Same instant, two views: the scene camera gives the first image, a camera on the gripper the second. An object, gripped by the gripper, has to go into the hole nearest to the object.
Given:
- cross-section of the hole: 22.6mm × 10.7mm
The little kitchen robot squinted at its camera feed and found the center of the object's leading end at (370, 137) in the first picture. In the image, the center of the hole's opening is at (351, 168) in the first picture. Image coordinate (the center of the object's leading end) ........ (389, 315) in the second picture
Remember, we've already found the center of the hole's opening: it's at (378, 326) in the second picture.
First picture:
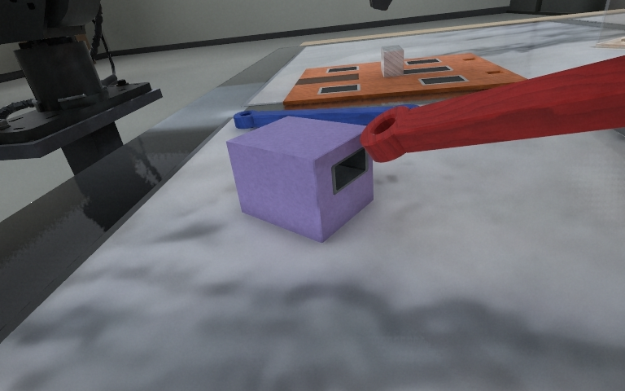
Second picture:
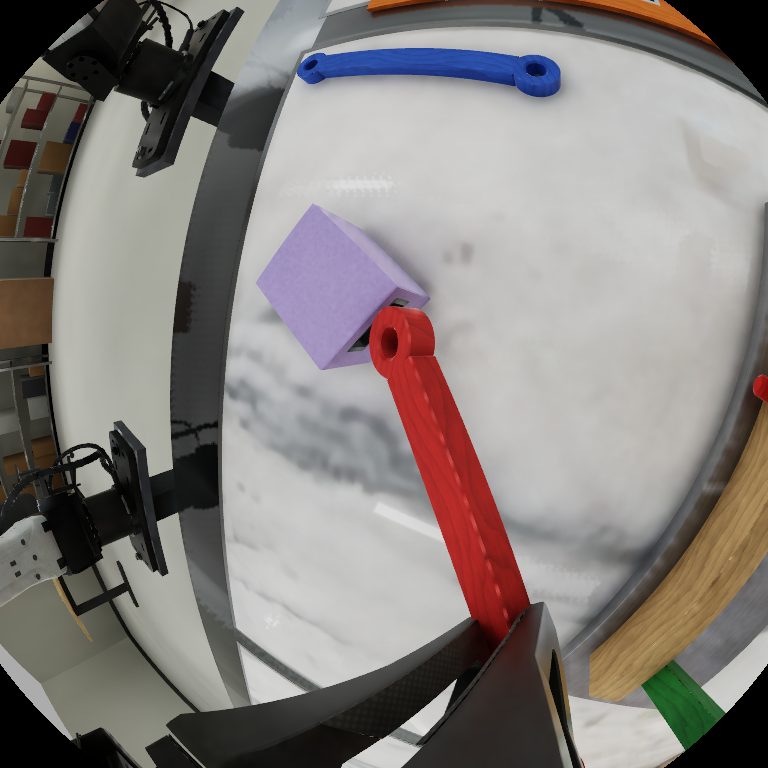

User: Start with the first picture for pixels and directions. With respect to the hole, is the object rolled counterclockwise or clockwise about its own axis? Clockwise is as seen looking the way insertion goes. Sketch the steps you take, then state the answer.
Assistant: Across its leading end, its midline runs from (363, 128) to (376, 146)
Matched to the hole, that would run from (366, 126) to (373, 149)
So it's rolled about 24° counterclockwise
=> Counterclockwise
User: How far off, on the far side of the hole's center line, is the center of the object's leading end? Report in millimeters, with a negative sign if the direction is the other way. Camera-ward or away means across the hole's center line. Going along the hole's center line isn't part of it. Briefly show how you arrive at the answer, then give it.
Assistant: The first picture: leading end at (370, 137), hole at (351, 168)
The second picture: leading end at (389, 315), hole at (378, 326)
Let g be the gap along the axis, d the offset away from the first picture's camera, and s the offset downward in the first picture
s ≈ -13.8 mm
In the first picture it looks 4.8 mm out along the axis: 0.86 g + 0.51 d + 0.03 s = 4.8
In the second picture it looks 5.0 mm across the axis (right is positive): 0.99 d - 0.12 s = 5.0
Solving: g = 4.1 mm, d = 3.4 mm
=> 3.4
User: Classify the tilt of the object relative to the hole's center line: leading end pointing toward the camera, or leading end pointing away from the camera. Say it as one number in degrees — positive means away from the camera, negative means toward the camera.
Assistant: 19
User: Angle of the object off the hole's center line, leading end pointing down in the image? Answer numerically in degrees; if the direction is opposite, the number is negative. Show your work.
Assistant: Leading end at (370, 137)
50 mm back along its center line: (489, 116)
If it were straight, that would be at (503, 157)
The difference has a component of 34.5 px up in the image
At about 3.32 px/mm, that's 34.5 / 3.32 = 10.4 mm
Its rear end leans asin(10.4 / 50) = 12° that way, so its leading end points down in the image
=> 12
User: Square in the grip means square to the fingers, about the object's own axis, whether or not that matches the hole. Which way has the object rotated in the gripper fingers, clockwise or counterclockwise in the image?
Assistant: Counterclockwise
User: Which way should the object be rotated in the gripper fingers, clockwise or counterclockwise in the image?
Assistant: Clockwise
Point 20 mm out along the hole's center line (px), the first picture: (395, 178)
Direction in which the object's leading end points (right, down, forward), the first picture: [-0.56, -0.01, 0.83]
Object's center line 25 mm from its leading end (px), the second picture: (416, 382)
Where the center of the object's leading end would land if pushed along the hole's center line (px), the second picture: (381, 306)
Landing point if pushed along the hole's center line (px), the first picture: (361, 136)
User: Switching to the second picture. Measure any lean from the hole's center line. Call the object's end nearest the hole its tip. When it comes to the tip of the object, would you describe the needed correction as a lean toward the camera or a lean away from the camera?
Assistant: Toward
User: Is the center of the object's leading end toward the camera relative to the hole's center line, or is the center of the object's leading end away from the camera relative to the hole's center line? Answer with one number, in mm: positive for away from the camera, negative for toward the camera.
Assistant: -13.2
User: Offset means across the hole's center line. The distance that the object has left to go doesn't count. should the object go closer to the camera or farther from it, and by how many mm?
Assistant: farther from the camera, 13.2 mm
